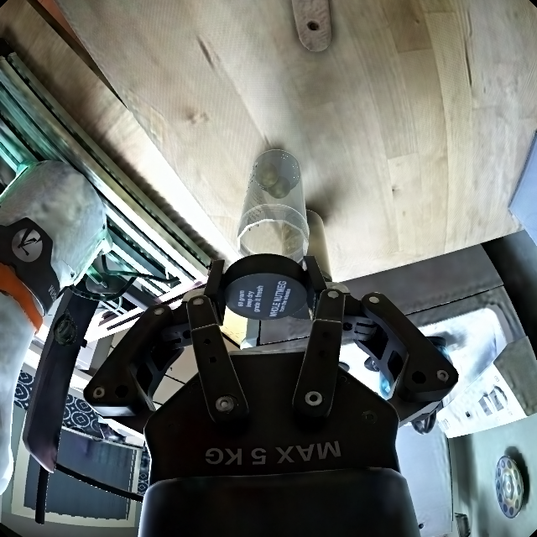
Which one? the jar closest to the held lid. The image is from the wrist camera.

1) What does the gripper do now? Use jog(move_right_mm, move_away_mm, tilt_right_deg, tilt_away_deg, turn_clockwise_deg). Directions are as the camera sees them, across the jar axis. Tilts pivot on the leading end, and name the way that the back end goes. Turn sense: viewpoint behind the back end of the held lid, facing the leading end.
jog(3.6, -13.5, -4, -1, 0)
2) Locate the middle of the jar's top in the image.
(272, 247)
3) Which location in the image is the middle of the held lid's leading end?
(265, 281)
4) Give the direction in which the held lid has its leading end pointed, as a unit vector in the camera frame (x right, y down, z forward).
[-0.03, -0.76, 0.65]
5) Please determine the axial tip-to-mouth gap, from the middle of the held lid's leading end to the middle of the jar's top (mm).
16.4 mm
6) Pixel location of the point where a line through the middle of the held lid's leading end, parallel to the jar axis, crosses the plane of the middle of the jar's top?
(266, 261)
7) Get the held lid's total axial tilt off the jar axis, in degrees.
4°
